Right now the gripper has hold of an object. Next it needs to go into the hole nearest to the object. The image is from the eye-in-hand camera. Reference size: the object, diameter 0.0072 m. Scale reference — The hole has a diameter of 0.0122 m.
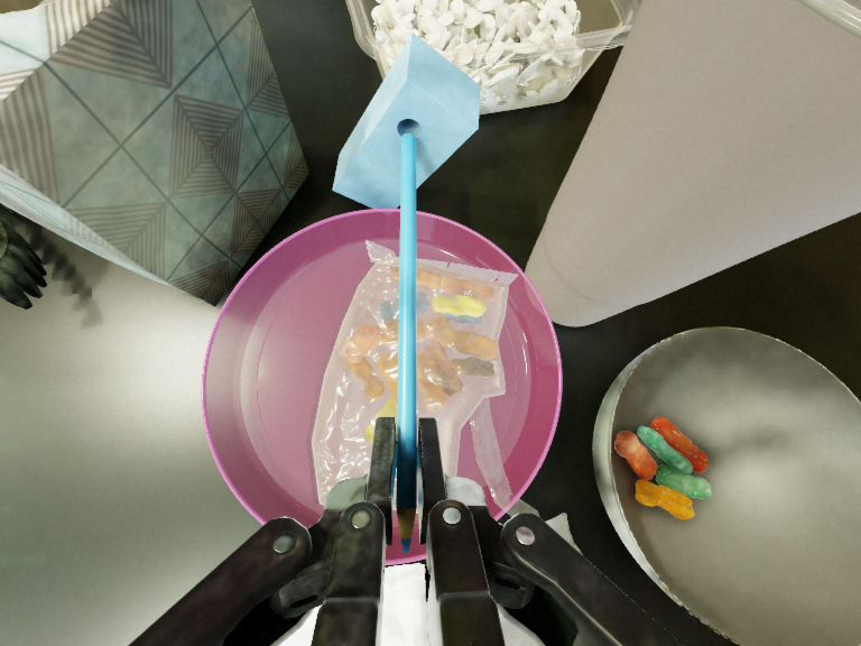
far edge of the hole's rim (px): x=408, y=139
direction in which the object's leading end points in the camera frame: [-0.01, -0.95, 0.31]
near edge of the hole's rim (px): x=410, y=119
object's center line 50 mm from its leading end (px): x=408, y=226
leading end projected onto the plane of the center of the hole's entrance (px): x=409, y=133
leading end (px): x=408, y=137
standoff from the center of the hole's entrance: 2.9 mm

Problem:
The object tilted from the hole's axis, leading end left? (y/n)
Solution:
yes

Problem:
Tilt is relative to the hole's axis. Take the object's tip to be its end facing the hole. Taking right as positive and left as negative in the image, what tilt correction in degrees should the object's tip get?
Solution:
5°
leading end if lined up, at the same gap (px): x=408, y=134
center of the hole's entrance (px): x=409, y=129

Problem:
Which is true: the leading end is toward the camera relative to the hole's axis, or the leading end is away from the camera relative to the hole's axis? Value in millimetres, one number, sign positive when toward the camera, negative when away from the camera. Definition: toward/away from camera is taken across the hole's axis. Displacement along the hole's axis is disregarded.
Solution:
-2.2
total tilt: 5 degrees
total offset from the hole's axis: 2.2 mm
